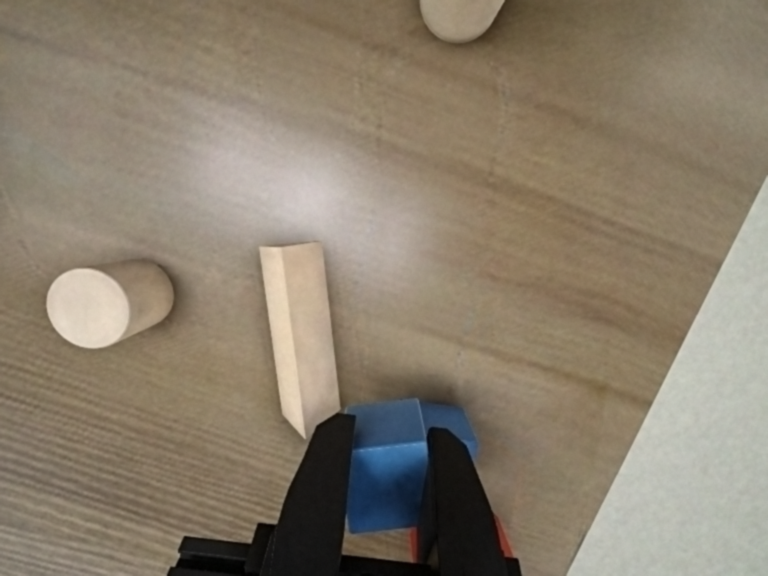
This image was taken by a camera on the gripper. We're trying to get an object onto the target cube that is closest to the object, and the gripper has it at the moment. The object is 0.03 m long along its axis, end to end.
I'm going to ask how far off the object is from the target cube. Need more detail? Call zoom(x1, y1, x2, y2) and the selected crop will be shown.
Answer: zoom(250, 226, 600, 576)
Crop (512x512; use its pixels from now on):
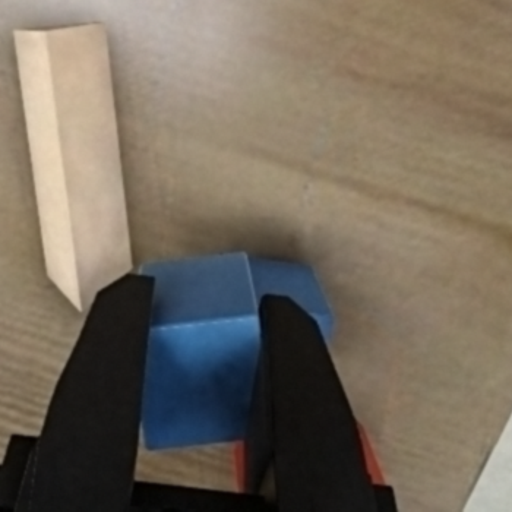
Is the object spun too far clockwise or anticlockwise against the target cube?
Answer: anticlockwise
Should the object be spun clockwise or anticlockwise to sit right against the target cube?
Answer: clockwise
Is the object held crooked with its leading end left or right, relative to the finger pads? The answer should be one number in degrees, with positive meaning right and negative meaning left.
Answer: -1
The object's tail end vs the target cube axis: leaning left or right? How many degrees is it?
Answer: 0°
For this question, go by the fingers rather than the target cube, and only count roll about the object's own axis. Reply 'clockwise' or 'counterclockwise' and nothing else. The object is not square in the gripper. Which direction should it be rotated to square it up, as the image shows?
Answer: clockwise
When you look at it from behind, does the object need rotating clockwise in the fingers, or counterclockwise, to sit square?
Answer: clockwise
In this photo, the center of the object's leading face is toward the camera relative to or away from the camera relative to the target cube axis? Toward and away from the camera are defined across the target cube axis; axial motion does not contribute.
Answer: Toward
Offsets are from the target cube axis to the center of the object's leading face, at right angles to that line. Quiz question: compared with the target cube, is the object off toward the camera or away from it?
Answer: Toward it
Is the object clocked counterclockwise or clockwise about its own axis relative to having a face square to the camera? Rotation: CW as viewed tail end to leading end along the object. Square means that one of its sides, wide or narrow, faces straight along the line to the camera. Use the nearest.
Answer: Counterclockwise
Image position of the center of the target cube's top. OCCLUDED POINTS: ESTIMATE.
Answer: x=270, y=360
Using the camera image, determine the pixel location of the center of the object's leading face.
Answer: x=199, y=308
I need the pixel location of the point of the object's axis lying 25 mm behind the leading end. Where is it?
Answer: x=200, y=370
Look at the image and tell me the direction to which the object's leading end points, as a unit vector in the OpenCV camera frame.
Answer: [0.00, -0.17, 0.99]
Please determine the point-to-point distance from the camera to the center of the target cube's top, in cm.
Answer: 17.0 cm
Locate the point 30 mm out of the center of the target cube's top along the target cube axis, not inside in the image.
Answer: x=289, y=449
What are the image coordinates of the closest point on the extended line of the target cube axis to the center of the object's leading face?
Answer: x=270, y=362
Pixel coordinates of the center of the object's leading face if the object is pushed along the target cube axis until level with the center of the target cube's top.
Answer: x=199, y=306
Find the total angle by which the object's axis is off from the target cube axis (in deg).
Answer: 1°
